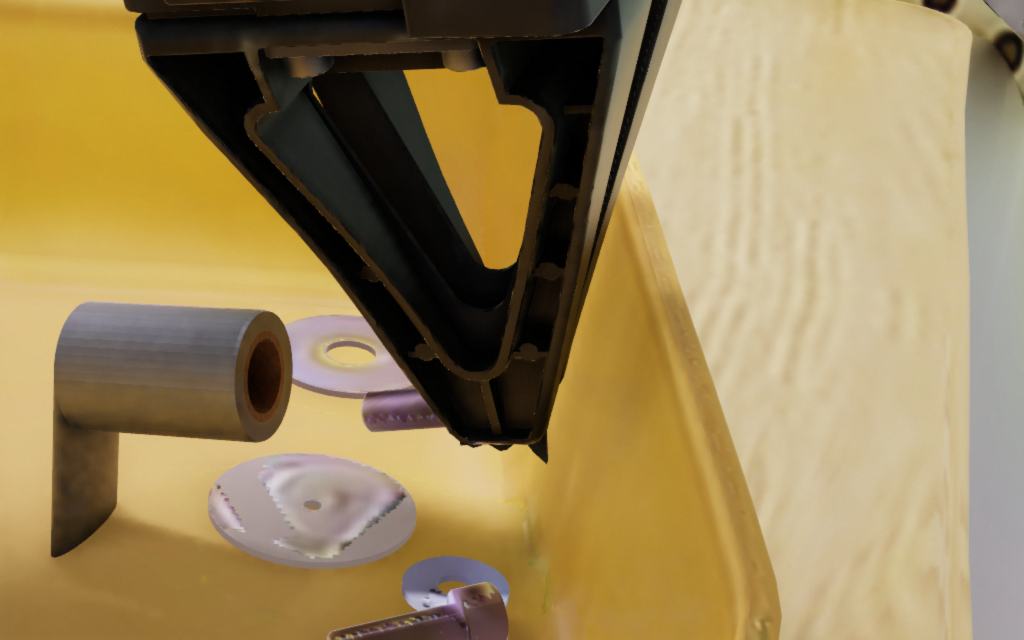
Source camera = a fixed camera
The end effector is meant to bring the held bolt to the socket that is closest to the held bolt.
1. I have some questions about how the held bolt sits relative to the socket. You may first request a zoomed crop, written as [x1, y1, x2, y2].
[210, 230, 510, 530]
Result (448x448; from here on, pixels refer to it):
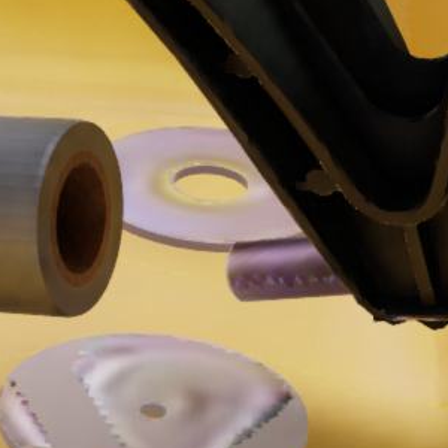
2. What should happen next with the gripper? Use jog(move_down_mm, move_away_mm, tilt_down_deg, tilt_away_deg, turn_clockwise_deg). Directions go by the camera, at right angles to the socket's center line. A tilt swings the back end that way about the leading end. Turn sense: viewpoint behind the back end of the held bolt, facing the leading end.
jog(-4.3, -10.6, 7, 3, 0)
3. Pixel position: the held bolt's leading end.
(236, 271)
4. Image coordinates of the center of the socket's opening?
(81, 218)
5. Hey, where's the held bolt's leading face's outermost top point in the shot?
(235, 240)
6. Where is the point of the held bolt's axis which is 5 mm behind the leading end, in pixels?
(282, 268)
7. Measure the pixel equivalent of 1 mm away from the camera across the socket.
4.5
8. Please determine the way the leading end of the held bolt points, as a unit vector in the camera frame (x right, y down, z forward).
[-0.93, 0.08, 0.37]
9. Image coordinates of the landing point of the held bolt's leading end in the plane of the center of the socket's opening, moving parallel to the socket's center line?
(124, 264)
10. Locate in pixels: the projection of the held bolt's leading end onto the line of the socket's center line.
(196, 225)
